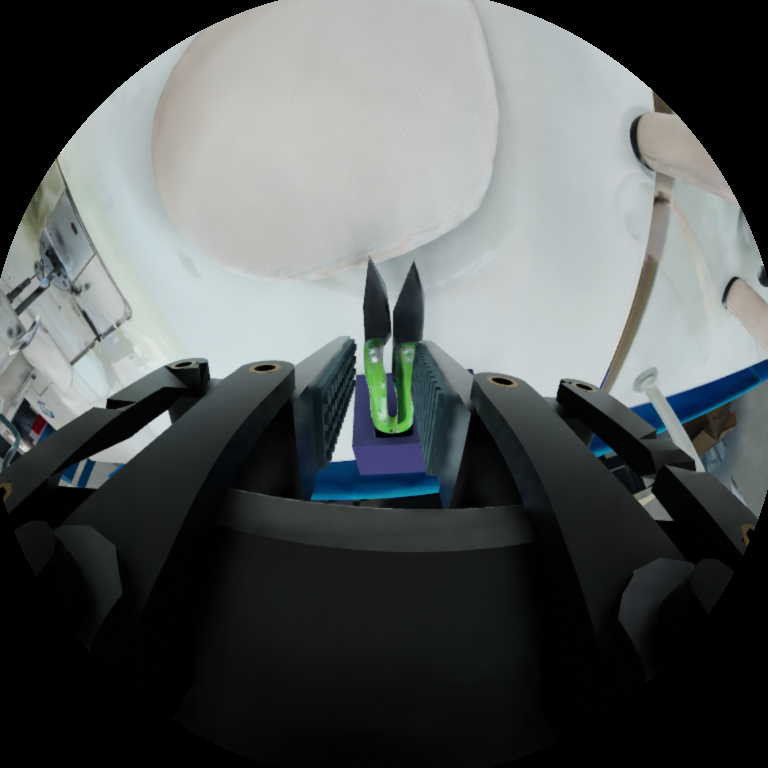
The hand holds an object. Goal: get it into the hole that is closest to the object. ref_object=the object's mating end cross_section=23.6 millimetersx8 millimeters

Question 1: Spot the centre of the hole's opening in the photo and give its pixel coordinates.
(393,431)
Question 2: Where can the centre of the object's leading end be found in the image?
(393,428)
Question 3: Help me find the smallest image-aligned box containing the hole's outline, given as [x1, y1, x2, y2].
[373, 424, 413, 437]
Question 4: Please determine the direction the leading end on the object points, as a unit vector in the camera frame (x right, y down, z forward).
[0.05, 0.63, 0.78]
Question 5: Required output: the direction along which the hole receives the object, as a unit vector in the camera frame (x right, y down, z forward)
[0.05, 0.68, 0.73]
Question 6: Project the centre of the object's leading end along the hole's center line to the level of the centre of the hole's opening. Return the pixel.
(393,431)
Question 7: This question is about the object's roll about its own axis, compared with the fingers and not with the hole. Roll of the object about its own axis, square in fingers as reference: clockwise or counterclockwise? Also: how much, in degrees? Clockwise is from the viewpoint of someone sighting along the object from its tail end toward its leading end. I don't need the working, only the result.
counterclockwise, 2 deg
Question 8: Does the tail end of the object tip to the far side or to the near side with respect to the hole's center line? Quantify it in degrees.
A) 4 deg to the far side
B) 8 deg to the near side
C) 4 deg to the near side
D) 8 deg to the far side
C
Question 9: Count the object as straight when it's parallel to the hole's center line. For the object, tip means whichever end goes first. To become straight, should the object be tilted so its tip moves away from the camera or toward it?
It should be tilted so its tip moves toward the camera.
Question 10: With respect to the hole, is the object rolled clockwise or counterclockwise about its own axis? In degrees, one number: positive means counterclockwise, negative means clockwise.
-2
